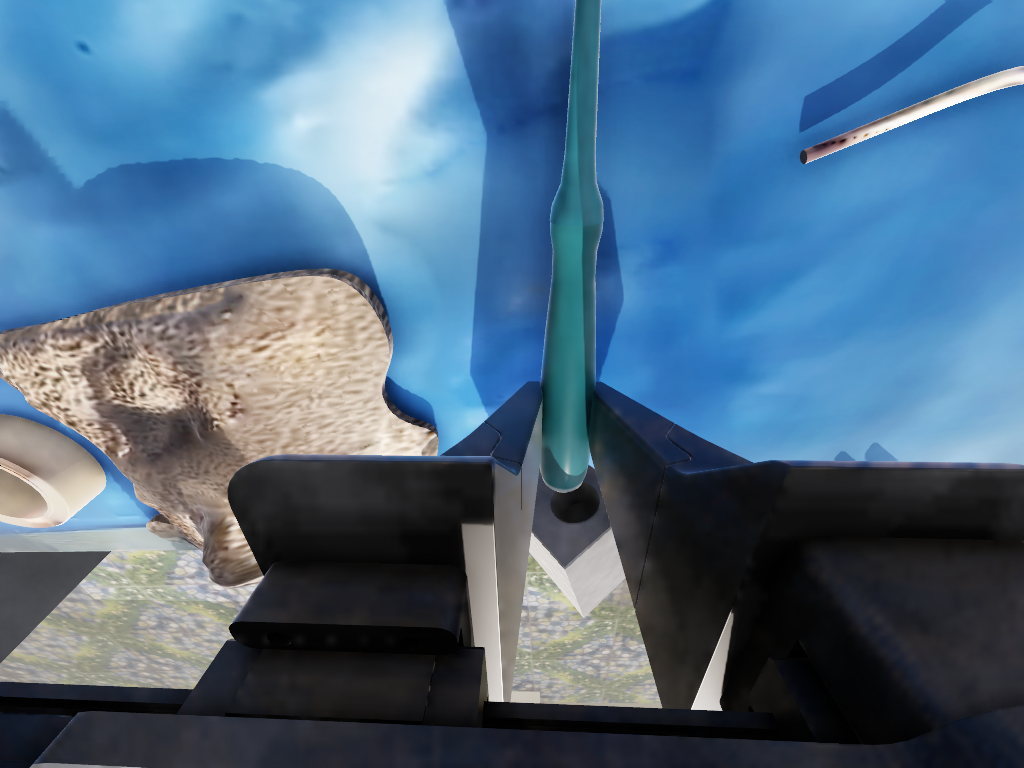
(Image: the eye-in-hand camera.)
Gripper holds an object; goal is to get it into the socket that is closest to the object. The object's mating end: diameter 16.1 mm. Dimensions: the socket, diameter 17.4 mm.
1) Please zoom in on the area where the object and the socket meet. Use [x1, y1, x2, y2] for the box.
[400, 330, 650, 580]
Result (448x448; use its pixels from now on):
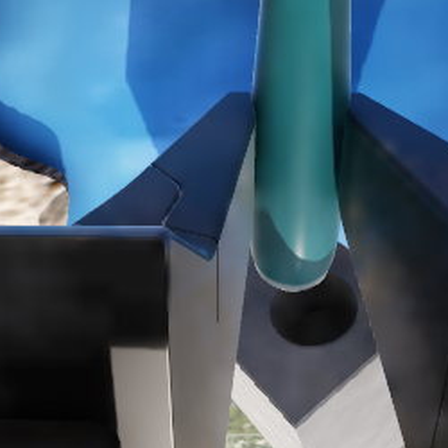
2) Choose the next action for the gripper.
Swing the object's rear end 14° to the left and 3° further from the camera, pivoting on its leading end. Move the object 2 mm to the right. Then slide it straight in.
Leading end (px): (291, 268)
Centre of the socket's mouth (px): (313, 307)
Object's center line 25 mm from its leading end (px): (296, 166)
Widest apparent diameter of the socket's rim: 89 px
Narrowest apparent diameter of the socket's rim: 73 px
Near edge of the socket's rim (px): (325, 344)
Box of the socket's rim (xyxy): [269, 271, 357, 346]
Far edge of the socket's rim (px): (302, 274)
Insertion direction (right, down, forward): [0.29, 0.80, 0.53]
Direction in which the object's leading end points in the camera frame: [0.04, 0.82, 0.57]
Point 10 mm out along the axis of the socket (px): (302, 273)
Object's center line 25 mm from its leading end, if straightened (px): (259, 169)
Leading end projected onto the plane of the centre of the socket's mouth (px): (304, 310)
